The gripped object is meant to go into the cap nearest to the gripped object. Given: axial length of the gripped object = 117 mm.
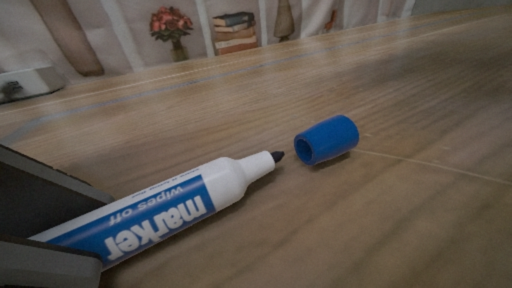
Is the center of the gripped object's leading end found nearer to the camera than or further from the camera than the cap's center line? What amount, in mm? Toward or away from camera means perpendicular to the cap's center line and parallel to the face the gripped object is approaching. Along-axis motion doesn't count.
2.1 mm further
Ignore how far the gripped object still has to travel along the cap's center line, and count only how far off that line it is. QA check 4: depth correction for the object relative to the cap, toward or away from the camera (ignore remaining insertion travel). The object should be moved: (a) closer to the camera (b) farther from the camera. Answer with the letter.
a
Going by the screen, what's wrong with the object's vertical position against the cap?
It's high
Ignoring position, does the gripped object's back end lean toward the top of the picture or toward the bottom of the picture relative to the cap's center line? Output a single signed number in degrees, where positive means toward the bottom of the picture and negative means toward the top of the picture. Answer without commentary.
1
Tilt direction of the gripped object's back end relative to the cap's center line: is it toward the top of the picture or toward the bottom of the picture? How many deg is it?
1° down
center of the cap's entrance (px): [303, 150]
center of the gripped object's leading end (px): [285, 152]
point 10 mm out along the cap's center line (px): [285, 158]
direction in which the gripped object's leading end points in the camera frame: [0.87, -0.37, 0.32]
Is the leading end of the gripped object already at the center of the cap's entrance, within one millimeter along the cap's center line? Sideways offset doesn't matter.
no
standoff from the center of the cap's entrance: 7.5 mm
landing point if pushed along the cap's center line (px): [299, 146]
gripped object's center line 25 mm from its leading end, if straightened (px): [234, 175]
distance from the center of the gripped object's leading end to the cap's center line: 3.0 mm
